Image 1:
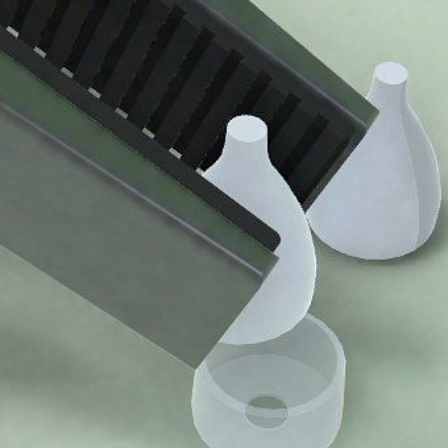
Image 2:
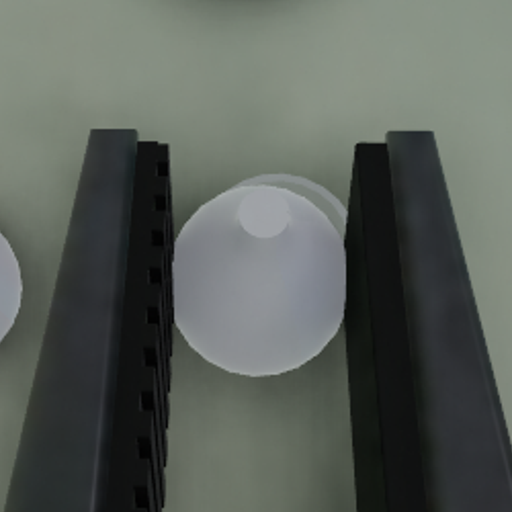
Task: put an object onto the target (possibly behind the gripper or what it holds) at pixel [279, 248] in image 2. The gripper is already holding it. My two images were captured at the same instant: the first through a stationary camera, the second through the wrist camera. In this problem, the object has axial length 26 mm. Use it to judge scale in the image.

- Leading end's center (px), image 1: (235, 287)
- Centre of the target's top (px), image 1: (271, 357)
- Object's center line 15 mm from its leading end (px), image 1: (242, 200)
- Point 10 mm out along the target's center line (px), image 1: (276, 304)
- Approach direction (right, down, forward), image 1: [-0.07, 0.59, 0.80]
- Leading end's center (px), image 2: (257, 289)
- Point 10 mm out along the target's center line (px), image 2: (284, 221)
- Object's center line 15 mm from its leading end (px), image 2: (261, 249)
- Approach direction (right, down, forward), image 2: [-0.04, 0.32, 0.95]
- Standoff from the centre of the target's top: 6.9 mm
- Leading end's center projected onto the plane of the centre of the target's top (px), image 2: (255, 304)
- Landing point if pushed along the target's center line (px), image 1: (233, 324)
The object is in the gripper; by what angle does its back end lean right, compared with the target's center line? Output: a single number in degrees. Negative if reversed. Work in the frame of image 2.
-1
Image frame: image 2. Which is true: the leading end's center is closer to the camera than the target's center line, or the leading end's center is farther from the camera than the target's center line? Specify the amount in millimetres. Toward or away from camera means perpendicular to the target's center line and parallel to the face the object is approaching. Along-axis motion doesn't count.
7.2 mm closer
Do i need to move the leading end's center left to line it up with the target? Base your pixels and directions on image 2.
No
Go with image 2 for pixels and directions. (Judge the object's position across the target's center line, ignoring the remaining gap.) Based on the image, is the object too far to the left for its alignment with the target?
Yes
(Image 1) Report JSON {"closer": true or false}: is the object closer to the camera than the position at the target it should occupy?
{"closer": false}
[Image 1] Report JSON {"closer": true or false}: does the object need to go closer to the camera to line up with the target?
{"closer": true}
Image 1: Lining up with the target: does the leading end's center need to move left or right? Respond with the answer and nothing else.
Right
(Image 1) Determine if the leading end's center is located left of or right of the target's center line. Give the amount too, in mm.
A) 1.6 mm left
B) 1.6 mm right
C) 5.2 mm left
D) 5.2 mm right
C
